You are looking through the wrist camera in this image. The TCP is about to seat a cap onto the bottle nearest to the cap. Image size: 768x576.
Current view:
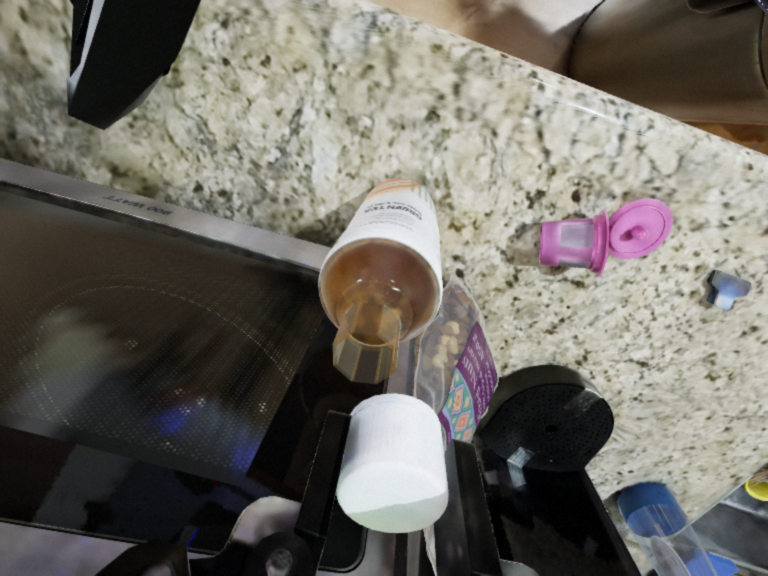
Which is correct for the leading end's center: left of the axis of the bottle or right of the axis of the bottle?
right
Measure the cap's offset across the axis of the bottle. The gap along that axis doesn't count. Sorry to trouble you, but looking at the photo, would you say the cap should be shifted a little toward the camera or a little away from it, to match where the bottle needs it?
toward
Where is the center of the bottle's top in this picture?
[364, 358]
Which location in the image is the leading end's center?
[393, 428]
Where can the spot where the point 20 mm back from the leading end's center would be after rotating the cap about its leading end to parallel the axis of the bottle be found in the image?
[388, 485]
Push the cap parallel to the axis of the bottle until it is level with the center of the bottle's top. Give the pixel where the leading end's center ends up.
[397, 381]
